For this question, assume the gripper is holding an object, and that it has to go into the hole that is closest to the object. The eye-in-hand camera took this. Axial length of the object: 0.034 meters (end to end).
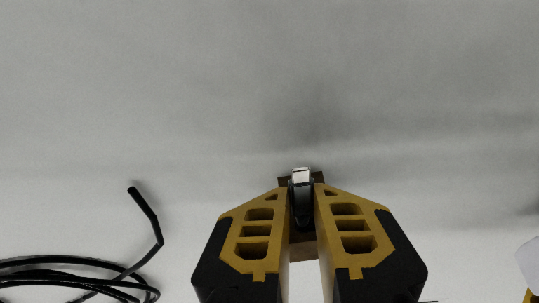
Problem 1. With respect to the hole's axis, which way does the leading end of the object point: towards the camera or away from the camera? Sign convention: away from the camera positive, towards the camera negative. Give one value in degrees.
-16

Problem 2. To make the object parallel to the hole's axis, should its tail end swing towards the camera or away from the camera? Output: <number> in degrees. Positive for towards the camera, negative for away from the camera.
16

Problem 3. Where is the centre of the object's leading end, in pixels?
(302, 223)

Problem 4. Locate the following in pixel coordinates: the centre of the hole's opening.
(309, 224)

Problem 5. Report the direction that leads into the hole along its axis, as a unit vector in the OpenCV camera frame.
[0.12, 0.60, 0.79]

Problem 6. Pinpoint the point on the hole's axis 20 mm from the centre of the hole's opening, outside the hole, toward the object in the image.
(307, 204)

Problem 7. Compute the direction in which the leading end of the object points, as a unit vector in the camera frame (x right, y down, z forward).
[0.08, 0.80, 0.60]

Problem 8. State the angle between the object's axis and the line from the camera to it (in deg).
41

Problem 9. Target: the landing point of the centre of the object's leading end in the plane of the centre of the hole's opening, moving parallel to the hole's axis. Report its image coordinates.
(303, 225)

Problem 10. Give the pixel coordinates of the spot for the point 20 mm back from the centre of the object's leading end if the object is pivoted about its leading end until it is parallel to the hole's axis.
(300, 203)

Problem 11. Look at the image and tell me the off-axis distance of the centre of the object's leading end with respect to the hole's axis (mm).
3.0
